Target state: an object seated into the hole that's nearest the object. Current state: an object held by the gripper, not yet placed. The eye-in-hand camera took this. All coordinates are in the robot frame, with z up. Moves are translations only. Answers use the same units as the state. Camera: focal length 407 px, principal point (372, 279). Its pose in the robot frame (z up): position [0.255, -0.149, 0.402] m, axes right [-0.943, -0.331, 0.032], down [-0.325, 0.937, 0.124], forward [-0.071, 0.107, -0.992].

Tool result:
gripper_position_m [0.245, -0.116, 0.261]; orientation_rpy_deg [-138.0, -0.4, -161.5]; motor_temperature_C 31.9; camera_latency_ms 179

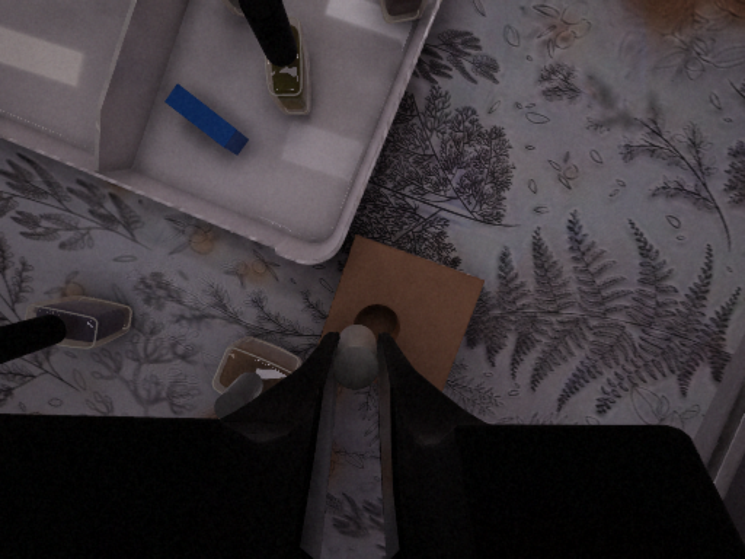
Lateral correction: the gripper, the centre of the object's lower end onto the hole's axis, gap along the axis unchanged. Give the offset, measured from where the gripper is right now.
[-0.008, -0.004, 0.000]
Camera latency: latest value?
179 ms
